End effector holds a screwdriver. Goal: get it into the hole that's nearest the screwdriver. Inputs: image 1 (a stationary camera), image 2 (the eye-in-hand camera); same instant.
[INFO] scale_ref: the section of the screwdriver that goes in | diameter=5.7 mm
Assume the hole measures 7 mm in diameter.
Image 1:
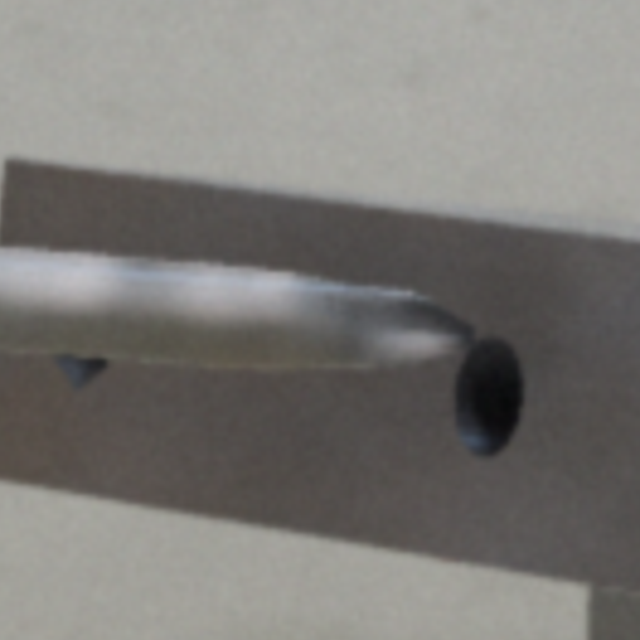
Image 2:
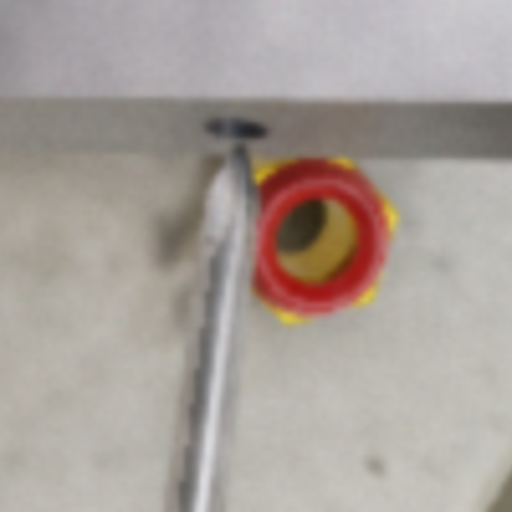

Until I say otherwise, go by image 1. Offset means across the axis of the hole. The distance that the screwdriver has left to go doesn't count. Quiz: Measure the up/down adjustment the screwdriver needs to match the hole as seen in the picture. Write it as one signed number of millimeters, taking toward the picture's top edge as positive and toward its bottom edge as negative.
-3.3 mm
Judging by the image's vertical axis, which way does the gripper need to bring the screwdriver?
Down
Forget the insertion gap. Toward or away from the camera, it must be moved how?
Away from the camera
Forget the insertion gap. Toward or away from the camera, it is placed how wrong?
Too much toward the camera
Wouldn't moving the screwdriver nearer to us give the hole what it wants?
No
